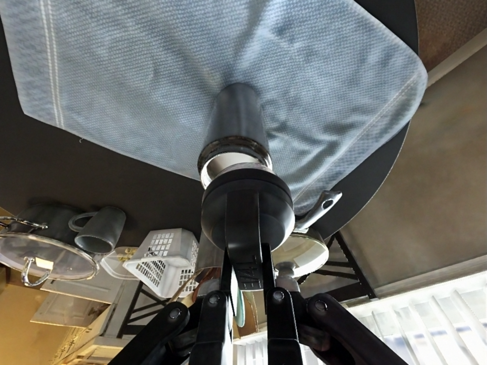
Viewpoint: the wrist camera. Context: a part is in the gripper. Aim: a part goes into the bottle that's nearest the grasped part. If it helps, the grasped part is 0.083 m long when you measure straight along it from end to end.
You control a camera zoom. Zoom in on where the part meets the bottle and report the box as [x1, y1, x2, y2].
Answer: [120, 100, 370, 350]
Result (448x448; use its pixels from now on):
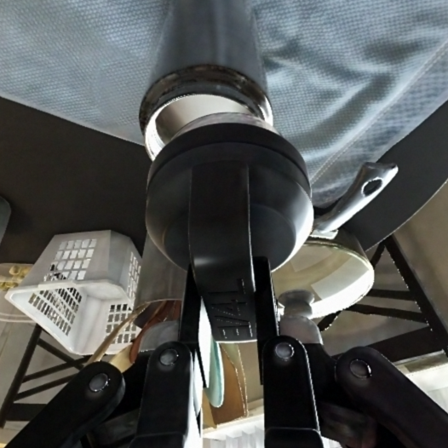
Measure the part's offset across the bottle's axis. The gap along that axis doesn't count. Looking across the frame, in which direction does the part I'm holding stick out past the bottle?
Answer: To the right.
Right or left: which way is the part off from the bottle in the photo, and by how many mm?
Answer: Right, 13 mm
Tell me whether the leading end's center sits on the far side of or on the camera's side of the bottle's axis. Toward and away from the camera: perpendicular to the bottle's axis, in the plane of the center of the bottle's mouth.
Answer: Camera's side
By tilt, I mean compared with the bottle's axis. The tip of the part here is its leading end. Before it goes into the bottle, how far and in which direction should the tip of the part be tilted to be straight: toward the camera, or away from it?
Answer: 5° toward the camera
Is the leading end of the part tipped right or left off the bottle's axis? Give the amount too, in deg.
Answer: 1° right
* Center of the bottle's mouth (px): (205, 144)
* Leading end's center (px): (227, 165)
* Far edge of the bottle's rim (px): (206, 184)
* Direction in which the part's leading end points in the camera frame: [0.00, -0.60, 0.80]
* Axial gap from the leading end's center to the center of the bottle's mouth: 24 mm
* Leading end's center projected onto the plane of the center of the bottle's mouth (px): (226, 136)
